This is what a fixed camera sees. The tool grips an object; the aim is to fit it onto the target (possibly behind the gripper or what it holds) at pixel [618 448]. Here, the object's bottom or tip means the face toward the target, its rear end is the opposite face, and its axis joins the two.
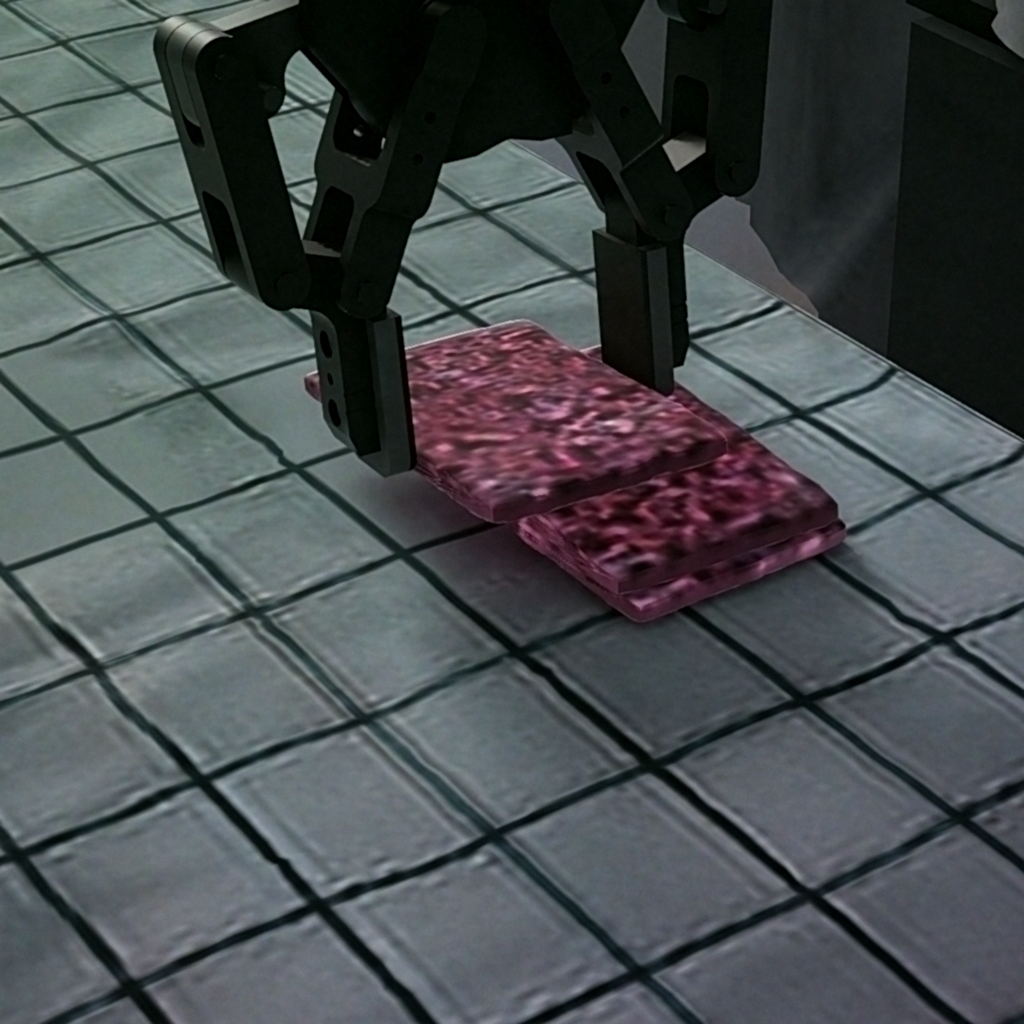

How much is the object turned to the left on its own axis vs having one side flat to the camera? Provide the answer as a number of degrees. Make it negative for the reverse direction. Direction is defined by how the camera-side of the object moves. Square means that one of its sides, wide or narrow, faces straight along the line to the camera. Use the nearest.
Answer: -26
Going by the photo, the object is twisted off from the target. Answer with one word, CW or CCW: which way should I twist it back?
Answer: CCW
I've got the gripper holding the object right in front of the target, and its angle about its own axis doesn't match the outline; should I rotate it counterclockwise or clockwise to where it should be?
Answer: Rotate it 2° counterclockwise.
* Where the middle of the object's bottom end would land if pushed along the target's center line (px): x=509, y=452
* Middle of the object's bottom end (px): x=509, y=423
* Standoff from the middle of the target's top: 7.5 mm
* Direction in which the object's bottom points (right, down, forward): [0.09, 0.91, 0.42]
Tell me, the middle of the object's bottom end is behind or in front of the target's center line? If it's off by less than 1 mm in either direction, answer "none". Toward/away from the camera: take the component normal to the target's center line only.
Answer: In front
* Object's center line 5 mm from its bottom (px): x=507, y=403
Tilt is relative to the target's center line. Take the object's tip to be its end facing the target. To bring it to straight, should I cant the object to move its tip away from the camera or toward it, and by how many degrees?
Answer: Tip away from the camera, 7°
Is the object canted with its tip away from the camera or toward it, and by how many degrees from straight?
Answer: Tip toward the camera, 7°
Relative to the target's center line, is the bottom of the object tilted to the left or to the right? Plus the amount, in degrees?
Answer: 4 degrees right
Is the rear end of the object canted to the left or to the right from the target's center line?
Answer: Left
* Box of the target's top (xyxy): [405, 336, 847, 580]
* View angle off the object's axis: 67 degrees
